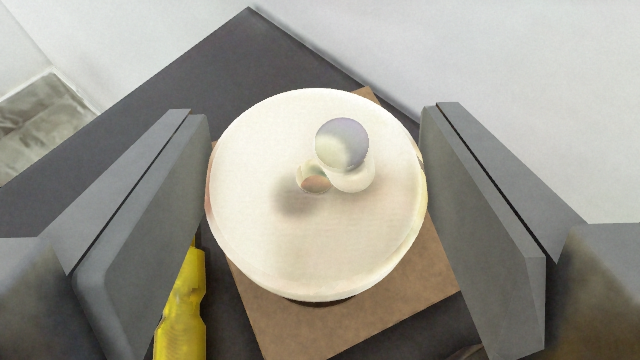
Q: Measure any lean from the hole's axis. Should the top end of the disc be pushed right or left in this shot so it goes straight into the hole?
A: Right.

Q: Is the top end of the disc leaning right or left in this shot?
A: Left.

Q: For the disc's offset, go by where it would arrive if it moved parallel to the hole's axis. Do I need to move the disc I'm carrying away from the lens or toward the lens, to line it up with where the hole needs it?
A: I need to move it away from the lens.

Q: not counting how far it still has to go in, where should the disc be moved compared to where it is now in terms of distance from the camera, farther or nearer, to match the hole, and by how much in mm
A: farther, 7 mm

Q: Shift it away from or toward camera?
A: Away

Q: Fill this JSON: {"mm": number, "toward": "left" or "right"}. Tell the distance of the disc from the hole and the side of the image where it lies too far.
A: {"mm": 1, "toward": "left"}
